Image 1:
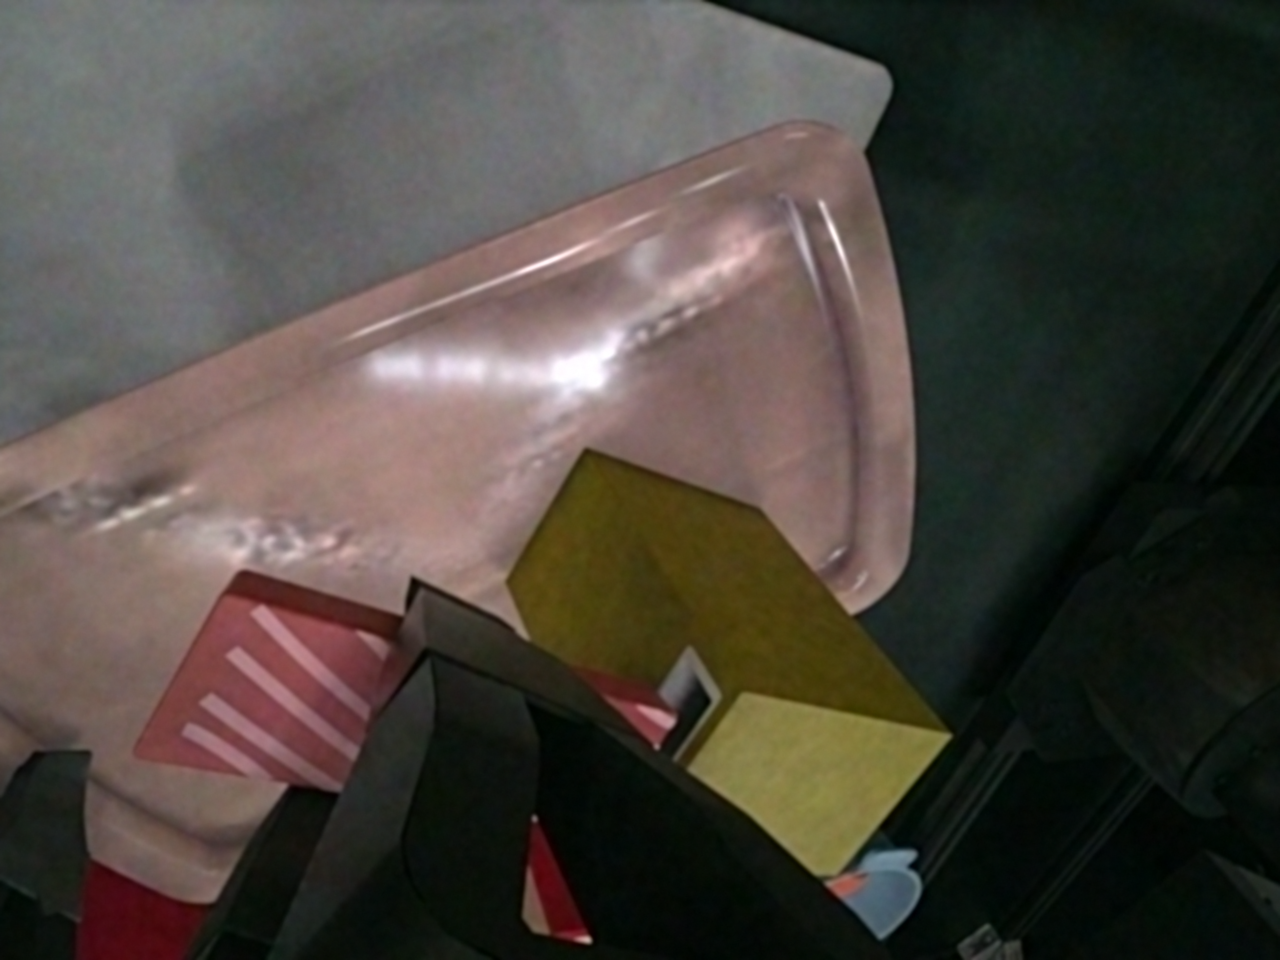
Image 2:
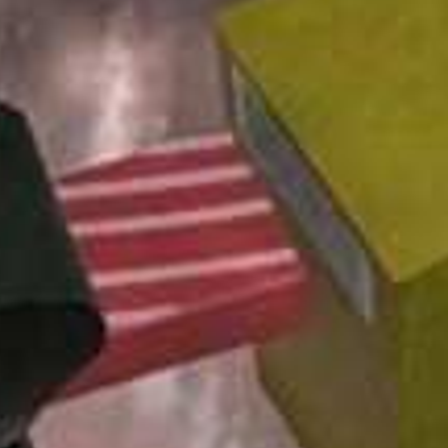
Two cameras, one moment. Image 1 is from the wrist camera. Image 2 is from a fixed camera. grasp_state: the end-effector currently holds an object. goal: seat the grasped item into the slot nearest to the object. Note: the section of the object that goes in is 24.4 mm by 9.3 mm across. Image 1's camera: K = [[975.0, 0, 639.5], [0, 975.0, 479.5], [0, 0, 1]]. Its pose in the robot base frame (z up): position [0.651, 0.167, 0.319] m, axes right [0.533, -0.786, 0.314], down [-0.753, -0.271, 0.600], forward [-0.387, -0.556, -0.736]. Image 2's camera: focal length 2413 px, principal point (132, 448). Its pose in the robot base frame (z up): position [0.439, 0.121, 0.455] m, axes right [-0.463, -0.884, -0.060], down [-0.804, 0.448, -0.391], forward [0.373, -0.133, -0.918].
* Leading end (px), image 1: (630, 757)
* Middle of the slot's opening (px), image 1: (660, 734)
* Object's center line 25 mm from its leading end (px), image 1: (519, 733)
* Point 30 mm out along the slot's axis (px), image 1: (514, 710)
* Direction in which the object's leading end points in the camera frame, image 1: [0.69, 0.33, 0.64]
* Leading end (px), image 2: (270, 224)
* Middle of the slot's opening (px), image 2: (301, 193)
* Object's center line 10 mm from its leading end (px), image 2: (184, 252)
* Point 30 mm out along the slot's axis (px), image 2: (59, 313)
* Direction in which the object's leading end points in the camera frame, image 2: [0.94, -0.32, 0.13]
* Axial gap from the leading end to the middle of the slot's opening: 5.6 mm
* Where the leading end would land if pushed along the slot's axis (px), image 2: (316, 201)
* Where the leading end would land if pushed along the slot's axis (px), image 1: (656, 761)

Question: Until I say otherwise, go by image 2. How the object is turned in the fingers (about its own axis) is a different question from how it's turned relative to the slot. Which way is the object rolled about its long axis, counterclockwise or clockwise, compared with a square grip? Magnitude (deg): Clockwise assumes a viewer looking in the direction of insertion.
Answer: 13° counterclockwise

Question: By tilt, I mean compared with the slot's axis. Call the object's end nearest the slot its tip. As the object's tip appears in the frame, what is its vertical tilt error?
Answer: Tip tilted down

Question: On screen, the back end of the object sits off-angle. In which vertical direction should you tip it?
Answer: Down

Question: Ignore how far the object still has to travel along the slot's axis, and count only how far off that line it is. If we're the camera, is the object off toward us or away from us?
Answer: toward us

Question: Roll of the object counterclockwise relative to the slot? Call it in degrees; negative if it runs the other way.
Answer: 9

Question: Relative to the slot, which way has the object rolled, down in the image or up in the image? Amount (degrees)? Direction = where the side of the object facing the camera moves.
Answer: 9° up

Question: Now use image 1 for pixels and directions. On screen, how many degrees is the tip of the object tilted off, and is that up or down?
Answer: 3°, down

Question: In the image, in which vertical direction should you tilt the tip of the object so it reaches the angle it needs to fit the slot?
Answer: Up
